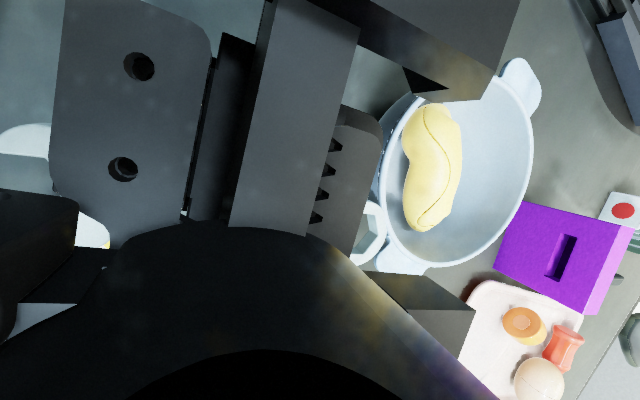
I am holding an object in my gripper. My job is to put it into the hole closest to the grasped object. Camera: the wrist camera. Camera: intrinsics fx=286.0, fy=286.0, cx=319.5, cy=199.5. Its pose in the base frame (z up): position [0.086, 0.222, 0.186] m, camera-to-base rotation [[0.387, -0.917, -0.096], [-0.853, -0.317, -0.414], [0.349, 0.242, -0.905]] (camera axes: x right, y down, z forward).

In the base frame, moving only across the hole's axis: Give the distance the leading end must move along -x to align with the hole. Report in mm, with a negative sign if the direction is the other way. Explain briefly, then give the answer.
Move toward the bottom of the picture ≈ -0.5 mm, along [-0.95, -0.17, 0.28]
Move to the far side ≈ -1.5 mm, along [-0.27, -0.05, -0.96]
x: -0.5 × -0.95 + -1.5 × -0.27 = 0.9 mm
Answer: -0.9
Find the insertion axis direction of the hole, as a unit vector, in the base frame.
[0.17, -0.99, 0.00]
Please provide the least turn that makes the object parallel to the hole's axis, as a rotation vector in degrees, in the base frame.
[-6, -1, 1]
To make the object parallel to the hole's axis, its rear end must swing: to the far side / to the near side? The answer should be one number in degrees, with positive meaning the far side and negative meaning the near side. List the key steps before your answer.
If it were straight, the object would be seen about 54° from end-on
It's seen about 48° from end-on
Its rear end leans 54 - 48 = 6° to the near side, so its leading end points to the far side
Answer: 6
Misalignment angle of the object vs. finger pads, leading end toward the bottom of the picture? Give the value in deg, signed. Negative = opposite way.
0
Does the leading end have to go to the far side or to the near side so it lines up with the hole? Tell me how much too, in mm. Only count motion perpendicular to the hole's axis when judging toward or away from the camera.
1.5 mm to the near side
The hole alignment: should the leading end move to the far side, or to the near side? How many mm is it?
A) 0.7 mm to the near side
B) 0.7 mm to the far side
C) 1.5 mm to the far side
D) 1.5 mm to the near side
D
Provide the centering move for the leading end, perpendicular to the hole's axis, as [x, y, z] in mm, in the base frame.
[0.9, 0.2, 1.3]
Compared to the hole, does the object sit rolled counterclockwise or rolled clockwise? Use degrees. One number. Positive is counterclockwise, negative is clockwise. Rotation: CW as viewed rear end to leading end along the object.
-1
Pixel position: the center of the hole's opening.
[560, 257]
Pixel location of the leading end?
[380, 234]
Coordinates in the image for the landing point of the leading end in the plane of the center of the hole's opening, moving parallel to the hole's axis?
[557, 257]
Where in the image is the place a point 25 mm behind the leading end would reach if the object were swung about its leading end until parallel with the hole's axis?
[344, 229]
